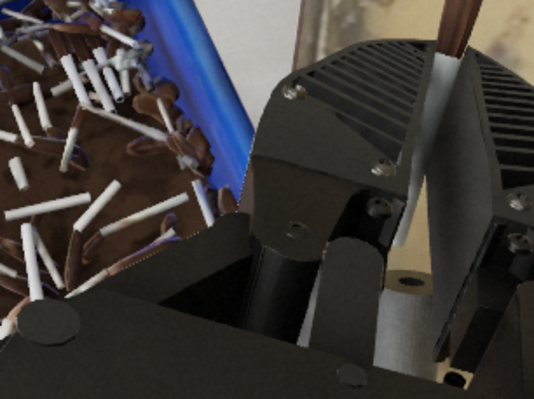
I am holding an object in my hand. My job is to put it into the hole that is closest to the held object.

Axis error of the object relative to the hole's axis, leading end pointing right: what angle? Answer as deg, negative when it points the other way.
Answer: -8.8

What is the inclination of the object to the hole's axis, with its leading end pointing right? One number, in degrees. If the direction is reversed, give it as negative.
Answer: -8.8

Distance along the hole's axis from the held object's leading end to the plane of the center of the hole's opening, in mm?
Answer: 9.1 mm

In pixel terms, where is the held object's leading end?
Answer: [393, 243]

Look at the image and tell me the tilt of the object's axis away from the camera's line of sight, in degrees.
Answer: 73.8 degrees

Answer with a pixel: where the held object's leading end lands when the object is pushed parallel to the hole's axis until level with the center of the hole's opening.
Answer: [388, 284]

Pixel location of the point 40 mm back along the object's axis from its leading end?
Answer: [447, 55]

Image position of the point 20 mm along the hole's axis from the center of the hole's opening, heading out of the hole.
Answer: [422, 190]

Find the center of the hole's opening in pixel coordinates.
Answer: [411, 281]
